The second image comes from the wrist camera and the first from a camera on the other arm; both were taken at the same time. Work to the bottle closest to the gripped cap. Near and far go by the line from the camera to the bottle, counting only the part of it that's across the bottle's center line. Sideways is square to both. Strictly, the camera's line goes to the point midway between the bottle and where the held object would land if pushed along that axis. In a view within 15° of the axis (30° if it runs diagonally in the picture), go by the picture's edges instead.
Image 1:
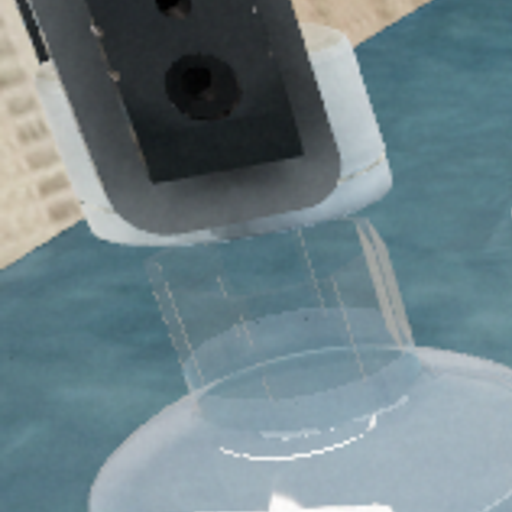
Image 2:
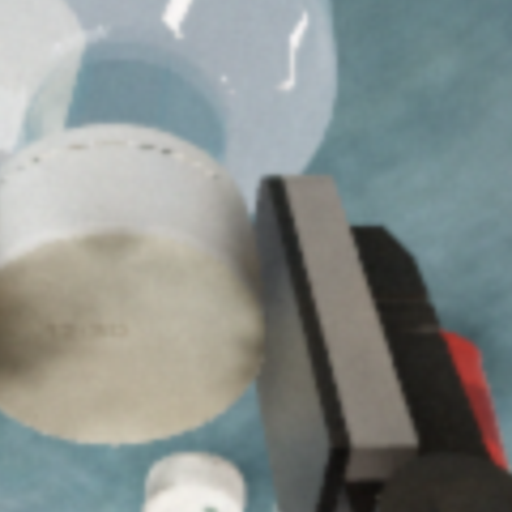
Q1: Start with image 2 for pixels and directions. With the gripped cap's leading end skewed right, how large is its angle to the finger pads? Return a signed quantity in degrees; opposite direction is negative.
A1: 0

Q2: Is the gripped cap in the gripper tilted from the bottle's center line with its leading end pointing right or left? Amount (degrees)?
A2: left, 7 deg
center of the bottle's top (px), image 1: (265, 253)
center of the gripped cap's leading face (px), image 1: (247, 205)
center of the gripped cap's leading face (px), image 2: (111, 238)
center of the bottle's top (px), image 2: (114, 208)
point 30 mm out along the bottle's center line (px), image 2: (81, 399)
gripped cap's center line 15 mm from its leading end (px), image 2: (112, 334)
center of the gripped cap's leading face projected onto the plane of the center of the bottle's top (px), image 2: (116, 206)
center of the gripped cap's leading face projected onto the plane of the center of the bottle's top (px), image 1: (263, 252)
